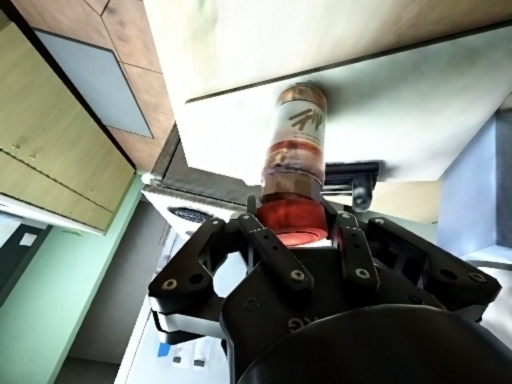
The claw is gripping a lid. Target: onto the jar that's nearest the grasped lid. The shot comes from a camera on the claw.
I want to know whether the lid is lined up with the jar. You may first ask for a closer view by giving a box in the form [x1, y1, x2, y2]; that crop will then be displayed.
[230, 150, 340, 260]
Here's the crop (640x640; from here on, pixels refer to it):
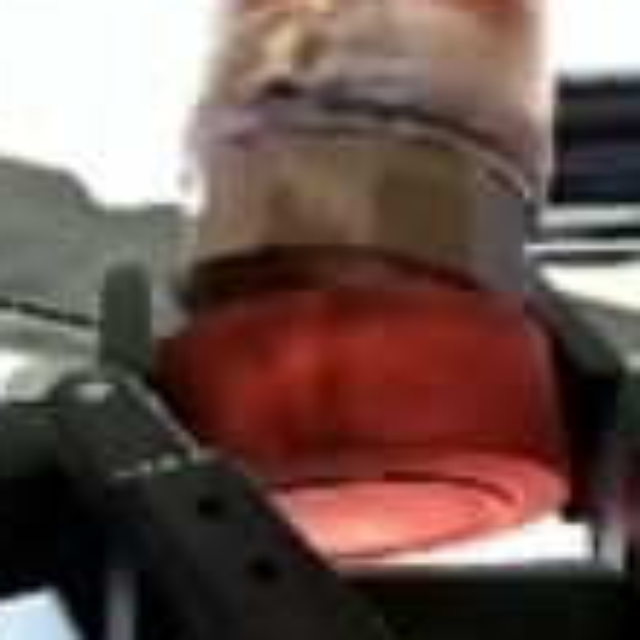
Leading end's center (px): (336, 373)
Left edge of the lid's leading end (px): (135, 387)
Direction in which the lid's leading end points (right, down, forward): [-0.03, -0.87, 0.48]
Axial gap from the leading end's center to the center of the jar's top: 6.9 mm
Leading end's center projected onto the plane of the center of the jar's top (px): (341, 327)
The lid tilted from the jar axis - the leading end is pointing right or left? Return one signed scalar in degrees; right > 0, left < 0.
-12.3
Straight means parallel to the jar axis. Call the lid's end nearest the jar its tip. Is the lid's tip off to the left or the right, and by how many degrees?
The left, 12.3°
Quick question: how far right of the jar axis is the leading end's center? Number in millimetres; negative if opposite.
0.0
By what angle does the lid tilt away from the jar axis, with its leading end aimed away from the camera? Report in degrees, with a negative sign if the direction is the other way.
2.2
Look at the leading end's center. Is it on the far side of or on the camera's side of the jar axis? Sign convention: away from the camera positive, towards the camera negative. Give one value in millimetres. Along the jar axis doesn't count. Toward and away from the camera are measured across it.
1.3
